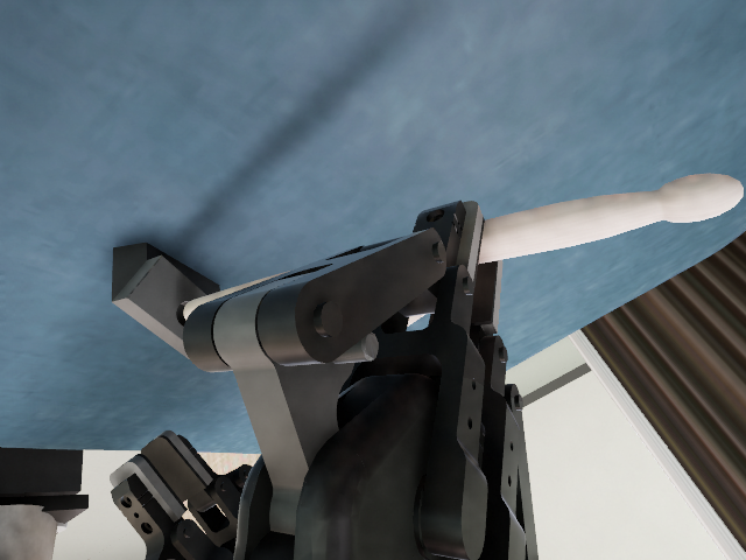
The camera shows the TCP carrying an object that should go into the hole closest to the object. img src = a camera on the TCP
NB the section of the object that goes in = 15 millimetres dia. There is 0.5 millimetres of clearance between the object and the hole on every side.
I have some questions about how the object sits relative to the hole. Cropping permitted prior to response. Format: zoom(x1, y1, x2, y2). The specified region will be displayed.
zoom(110, 240, 230, 360)
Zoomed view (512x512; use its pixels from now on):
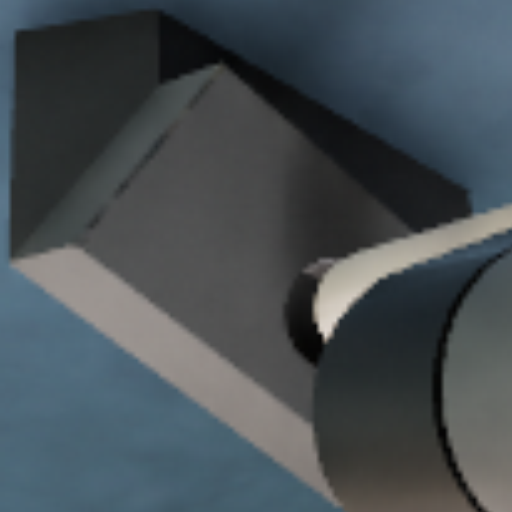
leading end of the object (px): [357, 311]
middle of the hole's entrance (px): [339, 315]
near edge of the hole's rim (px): [285, 326]
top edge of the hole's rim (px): [328, 258]
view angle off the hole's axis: 33 degrees
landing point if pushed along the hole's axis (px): [317, 319]
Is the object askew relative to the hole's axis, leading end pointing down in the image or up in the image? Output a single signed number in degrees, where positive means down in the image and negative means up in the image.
1
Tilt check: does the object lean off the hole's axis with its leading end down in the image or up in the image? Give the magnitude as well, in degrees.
down, 1 degree
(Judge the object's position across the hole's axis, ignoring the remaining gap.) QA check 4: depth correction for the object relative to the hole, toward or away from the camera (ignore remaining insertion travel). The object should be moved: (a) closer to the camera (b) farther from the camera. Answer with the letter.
b
